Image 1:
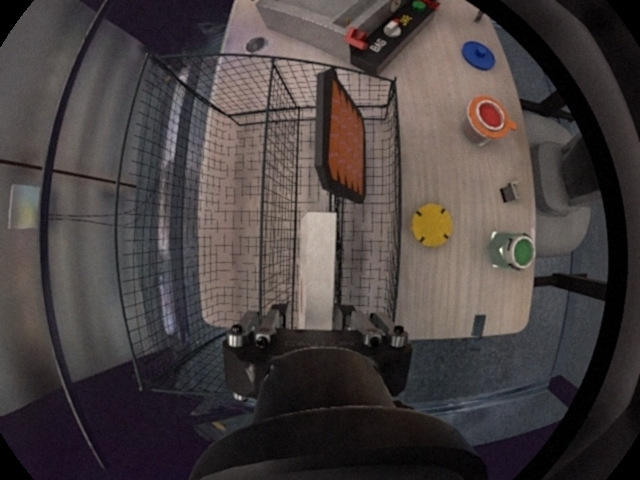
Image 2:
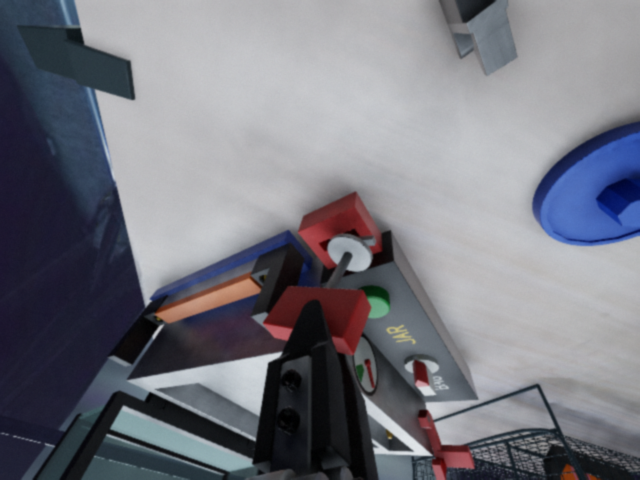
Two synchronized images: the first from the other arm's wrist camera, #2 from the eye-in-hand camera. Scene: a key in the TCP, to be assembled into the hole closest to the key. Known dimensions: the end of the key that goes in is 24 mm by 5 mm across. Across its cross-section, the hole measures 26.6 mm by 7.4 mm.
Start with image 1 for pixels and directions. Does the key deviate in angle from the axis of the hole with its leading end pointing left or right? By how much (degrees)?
right, 13 degrees
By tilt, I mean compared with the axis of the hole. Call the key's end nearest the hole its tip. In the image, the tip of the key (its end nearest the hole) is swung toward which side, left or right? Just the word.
right
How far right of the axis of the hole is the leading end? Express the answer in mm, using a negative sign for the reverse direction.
14.9
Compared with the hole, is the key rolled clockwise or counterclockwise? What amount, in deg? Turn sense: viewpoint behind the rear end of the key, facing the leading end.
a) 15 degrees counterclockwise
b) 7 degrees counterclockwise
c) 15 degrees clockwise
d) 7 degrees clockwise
d
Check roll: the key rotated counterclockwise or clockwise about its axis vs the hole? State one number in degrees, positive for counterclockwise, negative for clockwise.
-7
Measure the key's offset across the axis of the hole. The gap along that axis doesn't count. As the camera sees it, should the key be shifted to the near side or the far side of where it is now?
the far side
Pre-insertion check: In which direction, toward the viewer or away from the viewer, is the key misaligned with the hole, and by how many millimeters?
Toward the viewer, 2.4 mm
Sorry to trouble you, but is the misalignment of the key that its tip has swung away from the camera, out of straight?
No
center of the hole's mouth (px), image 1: (427, 3)
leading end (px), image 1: (434, 3)
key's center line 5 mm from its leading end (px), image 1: (434, 1)
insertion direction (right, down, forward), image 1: [0.15, -0.02, 0.99]
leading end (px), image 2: (357, 238)
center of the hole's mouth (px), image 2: (339, 240)
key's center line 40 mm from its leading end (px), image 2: (330, 288)
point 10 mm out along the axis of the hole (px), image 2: (337, 250)
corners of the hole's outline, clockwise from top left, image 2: (318, 243), (354, 229), (360, 237), (324, 251)
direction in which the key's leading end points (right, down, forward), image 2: [0.43, -0.62, 0.65]
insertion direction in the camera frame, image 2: [0.15, -0.64, 0.75]
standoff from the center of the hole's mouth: 8.3 mm
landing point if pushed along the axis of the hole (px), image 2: (357, 229)
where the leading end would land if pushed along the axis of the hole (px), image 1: (434, 5)
